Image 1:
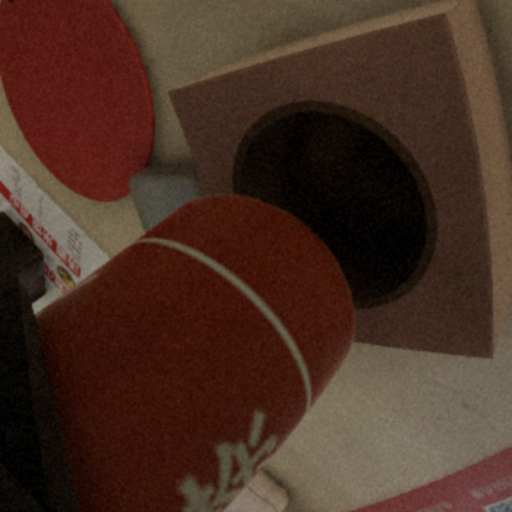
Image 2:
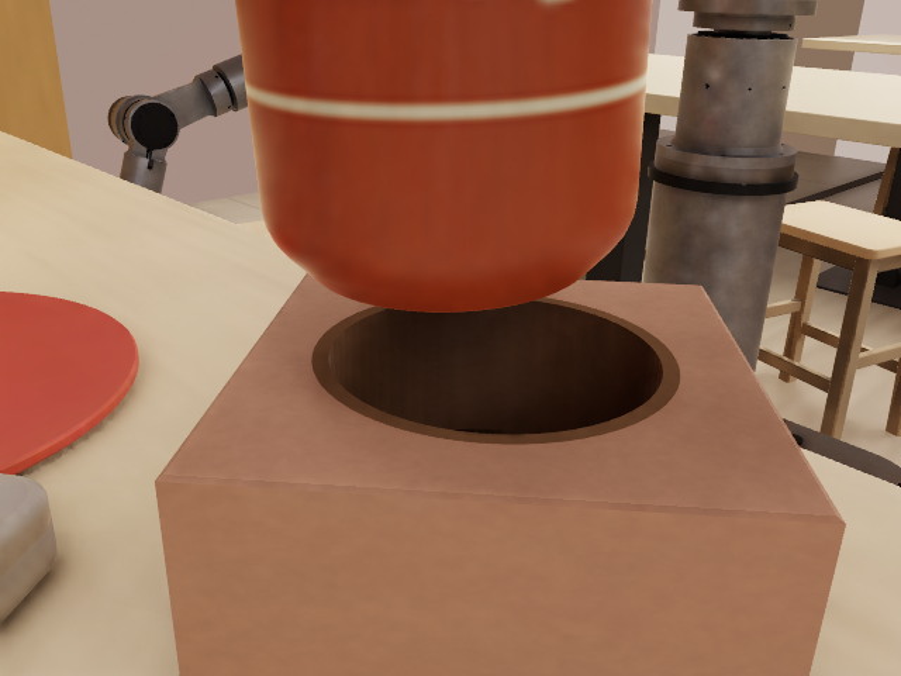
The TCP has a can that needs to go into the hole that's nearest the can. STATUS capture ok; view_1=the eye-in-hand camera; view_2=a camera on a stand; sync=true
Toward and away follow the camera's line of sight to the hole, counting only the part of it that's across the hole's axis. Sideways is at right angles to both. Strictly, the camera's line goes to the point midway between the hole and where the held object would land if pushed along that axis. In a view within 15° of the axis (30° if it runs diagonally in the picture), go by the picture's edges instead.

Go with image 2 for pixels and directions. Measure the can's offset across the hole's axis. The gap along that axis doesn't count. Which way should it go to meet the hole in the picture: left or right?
Right
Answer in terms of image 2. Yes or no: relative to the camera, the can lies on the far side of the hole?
No
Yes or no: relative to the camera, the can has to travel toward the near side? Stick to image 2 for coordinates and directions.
No
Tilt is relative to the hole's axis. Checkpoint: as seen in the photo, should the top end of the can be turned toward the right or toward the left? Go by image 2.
right
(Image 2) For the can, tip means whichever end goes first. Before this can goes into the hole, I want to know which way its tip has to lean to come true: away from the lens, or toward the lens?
Toward the lens
